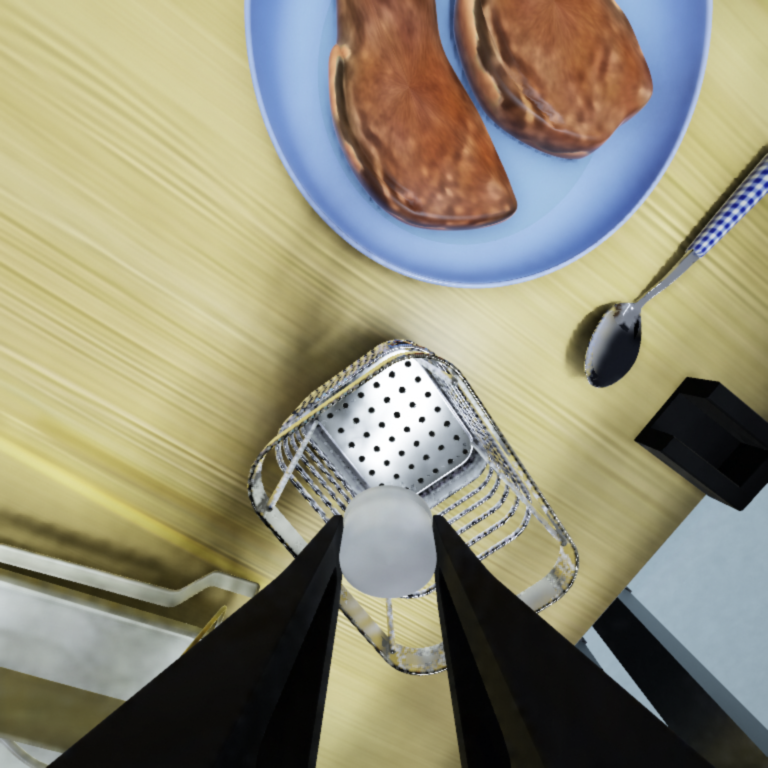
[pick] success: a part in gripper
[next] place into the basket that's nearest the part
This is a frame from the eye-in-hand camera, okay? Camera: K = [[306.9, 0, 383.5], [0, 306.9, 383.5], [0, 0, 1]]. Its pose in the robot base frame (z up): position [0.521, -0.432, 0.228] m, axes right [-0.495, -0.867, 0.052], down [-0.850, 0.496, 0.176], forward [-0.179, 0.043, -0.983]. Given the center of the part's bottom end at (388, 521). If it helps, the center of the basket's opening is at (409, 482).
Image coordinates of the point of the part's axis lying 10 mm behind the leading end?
(387, 544)

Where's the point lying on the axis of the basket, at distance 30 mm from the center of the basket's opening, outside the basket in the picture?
(421, 527)

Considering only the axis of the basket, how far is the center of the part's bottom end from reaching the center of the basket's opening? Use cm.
2.0 cm

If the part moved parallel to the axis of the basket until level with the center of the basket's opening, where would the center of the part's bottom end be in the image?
(385, 492)

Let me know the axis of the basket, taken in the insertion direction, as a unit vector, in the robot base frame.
[0.00, 0.00, -1.00]

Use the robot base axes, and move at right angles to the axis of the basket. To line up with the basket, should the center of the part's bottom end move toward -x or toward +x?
-x

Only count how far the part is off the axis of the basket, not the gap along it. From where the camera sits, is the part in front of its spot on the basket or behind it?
behind

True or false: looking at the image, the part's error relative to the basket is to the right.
False

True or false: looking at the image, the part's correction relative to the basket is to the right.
True

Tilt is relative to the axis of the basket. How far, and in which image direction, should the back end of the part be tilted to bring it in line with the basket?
5° to the right

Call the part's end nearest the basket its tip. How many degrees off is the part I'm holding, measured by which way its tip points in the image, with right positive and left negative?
5°

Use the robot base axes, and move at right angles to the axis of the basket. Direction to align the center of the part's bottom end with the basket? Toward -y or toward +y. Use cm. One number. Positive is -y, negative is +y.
1.1

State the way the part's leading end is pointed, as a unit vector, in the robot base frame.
[0.11, -0.14, -0.98]

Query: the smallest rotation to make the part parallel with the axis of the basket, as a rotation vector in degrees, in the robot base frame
[8, 6, 0]

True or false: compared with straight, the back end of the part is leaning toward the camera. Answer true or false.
false
